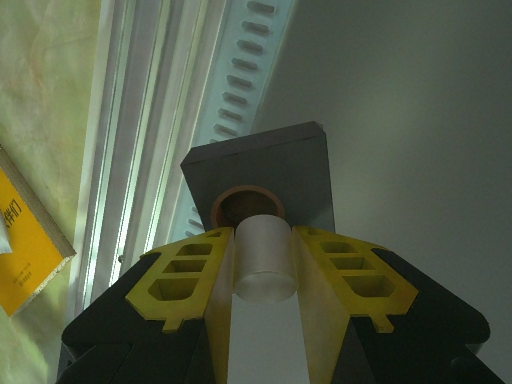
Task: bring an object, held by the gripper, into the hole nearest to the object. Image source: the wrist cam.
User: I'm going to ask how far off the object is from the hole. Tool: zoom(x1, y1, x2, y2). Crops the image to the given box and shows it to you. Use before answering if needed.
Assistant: zoom(190, 160, 370, 340)
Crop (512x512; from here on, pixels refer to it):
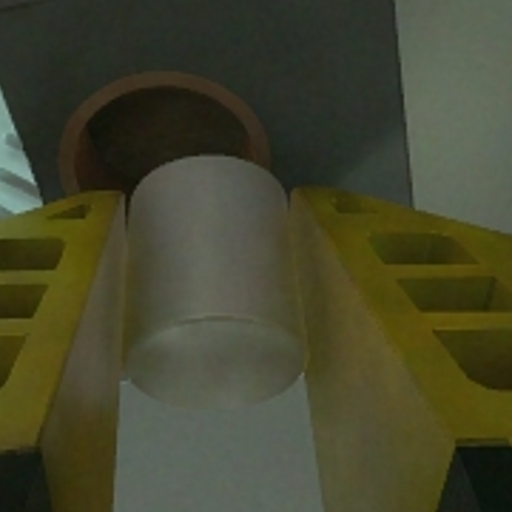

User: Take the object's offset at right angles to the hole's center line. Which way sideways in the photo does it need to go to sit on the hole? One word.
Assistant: left

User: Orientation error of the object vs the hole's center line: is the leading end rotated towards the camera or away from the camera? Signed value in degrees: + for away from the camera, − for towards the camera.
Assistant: -13.7

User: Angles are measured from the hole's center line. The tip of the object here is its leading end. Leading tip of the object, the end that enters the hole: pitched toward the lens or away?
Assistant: Toward the lens

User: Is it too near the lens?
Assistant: No

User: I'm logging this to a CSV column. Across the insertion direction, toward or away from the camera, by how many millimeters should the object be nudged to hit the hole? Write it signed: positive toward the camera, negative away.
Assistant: 5.6

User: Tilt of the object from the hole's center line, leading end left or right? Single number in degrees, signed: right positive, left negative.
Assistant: 0.0

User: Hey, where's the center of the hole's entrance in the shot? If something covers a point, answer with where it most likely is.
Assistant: (164, 166)

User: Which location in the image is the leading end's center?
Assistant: (208, 209)

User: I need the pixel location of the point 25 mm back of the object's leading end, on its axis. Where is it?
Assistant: (214, 362)

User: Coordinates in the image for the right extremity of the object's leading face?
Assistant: (286, 208)

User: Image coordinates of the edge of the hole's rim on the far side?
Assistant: (166, 238)

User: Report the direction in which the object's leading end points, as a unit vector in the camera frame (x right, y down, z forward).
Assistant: [-0.01, -0.66, 0.75]

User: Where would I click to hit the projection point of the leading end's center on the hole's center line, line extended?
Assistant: (164, 180)

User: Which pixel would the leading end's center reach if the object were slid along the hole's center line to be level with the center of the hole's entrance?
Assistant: (207, 195)
